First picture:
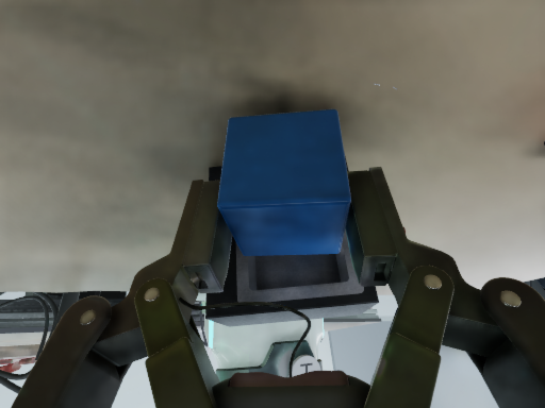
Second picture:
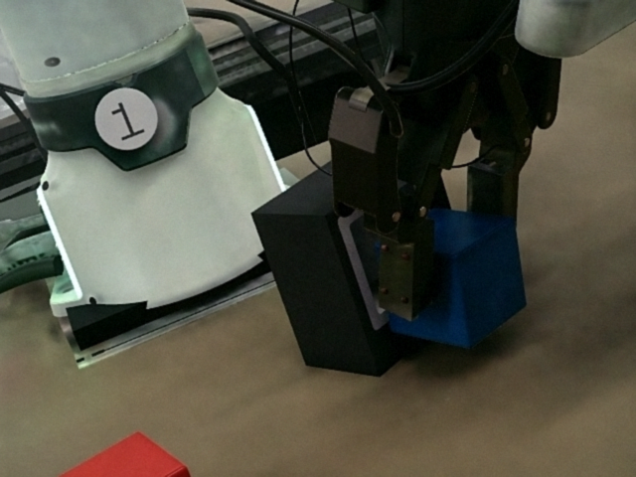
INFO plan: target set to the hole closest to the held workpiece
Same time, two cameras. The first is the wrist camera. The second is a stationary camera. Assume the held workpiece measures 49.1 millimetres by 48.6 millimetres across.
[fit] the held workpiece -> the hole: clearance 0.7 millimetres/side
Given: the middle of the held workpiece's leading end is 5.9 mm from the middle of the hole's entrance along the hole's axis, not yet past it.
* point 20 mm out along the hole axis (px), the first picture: (292, 225)
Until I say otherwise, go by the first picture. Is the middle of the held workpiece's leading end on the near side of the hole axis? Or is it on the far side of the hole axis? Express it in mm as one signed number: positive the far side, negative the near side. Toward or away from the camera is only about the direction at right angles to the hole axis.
12.4
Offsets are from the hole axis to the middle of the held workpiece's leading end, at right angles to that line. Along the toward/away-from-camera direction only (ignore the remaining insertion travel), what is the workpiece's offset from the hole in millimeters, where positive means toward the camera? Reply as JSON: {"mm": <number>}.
{"mm": -12.4}
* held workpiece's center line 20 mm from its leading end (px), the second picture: (443, 274)
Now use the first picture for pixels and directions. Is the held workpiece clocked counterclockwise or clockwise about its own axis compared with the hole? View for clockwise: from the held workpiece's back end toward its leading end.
clockwise
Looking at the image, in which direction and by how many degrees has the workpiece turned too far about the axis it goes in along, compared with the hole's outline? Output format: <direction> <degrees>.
clockwise 5
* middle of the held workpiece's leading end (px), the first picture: (289, 214)
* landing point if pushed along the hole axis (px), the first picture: (290, 218)
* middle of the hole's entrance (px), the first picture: (293, 239)
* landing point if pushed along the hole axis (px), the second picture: (403, 268)
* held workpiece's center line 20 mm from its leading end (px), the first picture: (287, 193)
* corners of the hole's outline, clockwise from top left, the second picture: (348, 224), (411, 179), (438, 267), (378, 315)
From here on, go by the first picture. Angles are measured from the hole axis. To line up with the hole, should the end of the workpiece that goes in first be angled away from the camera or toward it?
away
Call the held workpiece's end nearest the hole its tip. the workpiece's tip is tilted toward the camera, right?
yes
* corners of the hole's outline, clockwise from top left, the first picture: (245, 203), (332, 193), (349, 281), (249, 291)
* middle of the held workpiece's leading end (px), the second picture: (411, 268)
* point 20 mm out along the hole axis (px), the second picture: (425, 248)
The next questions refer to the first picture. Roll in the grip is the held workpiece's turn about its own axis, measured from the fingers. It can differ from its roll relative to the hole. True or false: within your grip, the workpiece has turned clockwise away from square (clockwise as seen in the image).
True
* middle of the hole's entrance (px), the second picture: (395, 246)
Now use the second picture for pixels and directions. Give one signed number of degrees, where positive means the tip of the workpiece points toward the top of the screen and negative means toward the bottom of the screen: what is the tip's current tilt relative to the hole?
4
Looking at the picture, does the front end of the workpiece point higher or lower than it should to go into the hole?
higher
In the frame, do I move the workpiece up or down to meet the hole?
up
